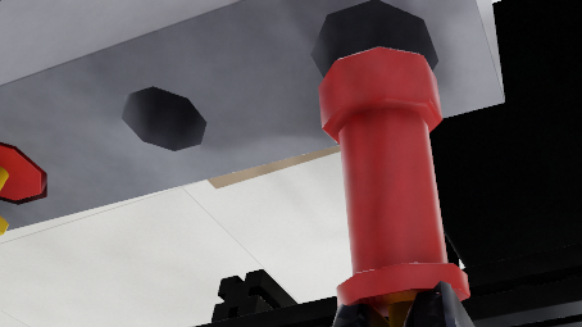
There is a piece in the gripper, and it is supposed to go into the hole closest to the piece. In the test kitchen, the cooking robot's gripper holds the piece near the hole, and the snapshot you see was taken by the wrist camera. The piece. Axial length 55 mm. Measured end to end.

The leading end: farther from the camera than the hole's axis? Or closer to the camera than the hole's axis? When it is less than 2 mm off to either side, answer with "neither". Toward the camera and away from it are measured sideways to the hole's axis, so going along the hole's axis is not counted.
neither
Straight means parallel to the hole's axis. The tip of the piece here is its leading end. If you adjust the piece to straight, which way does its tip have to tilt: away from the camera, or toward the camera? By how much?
Away from the camera, 20 degrees
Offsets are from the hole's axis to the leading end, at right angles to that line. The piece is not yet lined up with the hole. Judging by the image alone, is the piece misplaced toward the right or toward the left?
Toward the right
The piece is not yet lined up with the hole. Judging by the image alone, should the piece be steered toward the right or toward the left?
Toward the left
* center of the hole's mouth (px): (374, 57)
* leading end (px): (377, 77)
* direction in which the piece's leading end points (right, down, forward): [-0.11, -0.95, 0.30]
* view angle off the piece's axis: 58°
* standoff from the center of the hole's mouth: 6 mm
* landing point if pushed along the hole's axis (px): (378, 55)
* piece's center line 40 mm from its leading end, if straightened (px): (363, 266)
